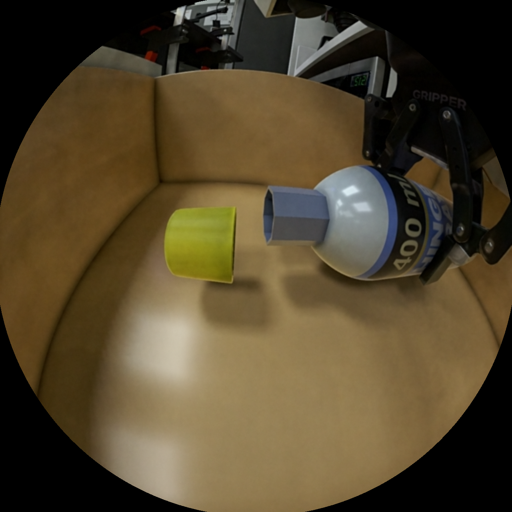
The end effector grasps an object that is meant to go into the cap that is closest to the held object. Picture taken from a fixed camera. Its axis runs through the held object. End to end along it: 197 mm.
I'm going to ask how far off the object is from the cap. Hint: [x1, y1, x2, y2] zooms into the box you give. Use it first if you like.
[200, 140, 410, 350]
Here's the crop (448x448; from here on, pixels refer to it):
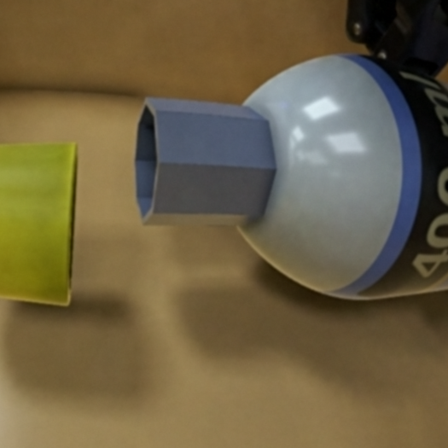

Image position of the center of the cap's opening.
(73, 224)

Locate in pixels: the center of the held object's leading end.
(144, 161)

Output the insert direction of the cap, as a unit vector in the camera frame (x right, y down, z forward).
[-0.99, -0.05, -0.10]

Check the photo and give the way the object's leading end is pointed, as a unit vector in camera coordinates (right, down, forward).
[-0.99, 0.01, -0.12]

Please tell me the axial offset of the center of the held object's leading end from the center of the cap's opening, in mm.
14.5 mm

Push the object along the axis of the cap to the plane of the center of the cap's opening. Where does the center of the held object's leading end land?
(77, 156)

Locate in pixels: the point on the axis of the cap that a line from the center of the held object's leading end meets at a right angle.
(142, 227)

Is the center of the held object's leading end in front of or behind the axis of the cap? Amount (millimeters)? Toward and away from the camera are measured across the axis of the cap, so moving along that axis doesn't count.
Unclear from this view: probably between 3.0 mm in front and 7.0 mm behind. I'd look again from closer, or from another side.

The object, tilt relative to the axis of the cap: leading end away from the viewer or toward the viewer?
Toward

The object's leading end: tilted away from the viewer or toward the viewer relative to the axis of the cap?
Toward
